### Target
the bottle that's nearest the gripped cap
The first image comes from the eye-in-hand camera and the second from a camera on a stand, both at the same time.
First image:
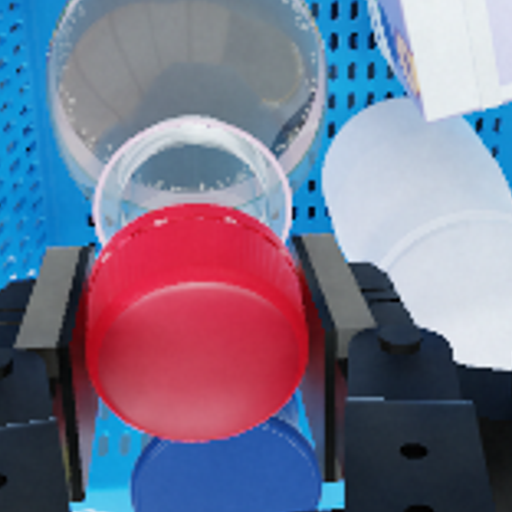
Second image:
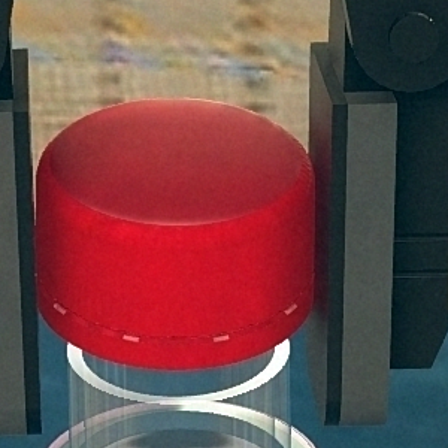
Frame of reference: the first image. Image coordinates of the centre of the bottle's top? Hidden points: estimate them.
[195, 260]
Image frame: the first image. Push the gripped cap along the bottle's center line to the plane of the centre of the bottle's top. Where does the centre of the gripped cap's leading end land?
[193, 267]
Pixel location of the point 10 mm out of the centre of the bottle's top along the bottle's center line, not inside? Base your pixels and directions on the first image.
[197, 293]
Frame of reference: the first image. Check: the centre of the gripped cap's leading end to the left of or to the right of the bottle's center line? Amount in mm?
0 mm
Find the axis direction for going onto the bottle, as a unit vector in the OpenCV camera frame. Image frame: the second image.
[0.02, 0.90, 0.44]
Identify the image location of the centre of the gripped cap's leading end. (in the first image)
[194, 292]
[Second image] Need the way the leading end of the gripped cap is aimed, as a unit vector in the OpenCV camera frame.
[-0.01, 0.86, 0.51]
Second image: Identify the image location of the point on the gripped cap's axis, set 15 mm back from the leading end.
[175, 174]
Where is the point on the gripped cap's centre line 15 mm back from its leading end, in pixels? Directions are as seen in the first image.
[199, 356]
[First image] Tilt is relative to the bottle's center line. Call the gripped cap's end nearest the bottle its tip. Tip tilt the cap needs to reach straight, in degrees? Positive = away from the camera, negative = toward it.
+5°
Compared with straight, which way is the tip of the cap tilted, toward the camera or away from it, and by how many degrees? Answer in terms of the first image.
Toward the camera, 5°
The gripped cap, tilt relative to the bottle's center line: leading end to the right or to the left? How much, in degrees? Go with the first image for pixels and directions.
left, 1 degree
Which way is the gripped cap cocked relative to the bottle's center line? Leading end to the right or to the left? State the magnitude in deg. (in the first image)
left, 1 degree
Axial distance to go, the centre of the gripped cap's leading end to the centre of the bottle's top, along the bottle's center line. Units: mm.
8 mm
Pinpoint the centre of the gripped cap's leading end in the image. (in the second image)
[174, 291]
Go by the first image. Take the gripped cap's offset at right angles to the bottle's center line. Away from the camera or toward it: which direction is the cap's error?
Away from the camera.
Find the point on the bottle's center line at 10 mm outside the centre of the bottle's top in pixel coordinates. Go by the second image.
[176, 267]
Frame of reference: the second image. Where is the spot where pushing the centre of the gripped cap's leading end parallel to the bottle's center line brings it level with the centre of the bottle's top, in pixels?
[175, 352]
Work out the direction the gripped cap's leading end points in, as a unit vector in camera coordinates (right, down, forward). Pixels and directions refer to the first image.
[-0.12, -0.53, 0.84]
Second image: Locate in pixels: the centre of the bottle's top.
[178, 347]
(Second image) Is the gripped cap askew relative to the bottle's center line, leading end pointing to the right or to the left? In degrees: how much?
left, 2 degrees
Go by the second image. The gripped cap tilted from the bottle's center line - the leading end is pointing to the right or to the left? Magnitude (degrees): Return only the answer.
left, 2 degrees
